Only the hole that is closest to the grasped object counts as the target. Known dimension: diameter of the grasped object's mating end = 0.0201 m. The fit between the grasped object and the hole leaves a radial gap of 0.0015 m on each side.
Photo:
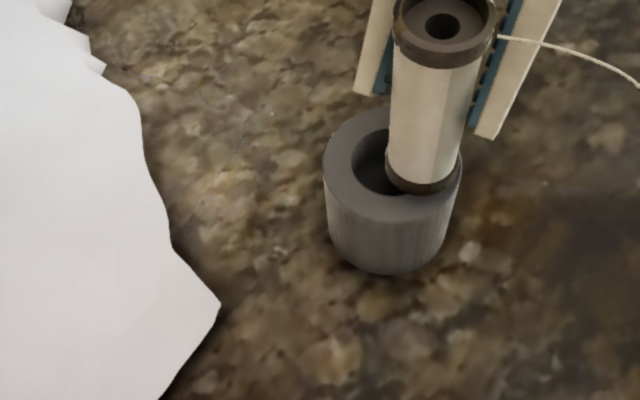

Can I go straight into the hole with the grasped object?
Not yet. Swing the grasped object's back end 2 deg away from the camera, pivoting on its bottom. Shift the grasped object 8.3 mm left. Then slide it straight in.
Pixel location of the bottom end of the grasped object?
(420, 166)
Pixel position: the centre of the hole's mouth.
(391, 161)
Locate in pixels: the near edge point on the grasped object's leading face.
(417, 197)
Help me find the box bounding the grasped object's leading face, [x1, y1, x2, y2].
[384, 136, 457, 197]
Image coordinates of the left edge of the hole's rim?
(351, 156)
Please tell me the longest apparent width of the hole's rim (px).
82 px
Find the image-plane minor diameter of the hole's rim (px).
67 px
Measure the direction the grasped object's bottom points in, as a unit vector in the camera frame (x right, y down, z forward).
[0.07, 0.46, 0.88]
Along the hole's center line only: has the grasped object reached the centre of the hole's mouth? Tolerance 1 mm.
Yes
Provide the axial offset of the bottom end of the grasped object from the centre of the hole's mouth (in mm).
0.3 mm
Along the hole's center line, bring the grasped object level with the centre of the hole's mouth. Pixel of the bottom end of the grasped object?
(420, 166)
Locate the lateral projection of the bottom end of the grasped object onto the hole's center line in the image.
(391, 160)
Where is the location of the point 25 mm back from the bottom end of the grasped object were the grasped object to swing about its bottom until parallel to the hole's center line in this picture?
(429, 110)
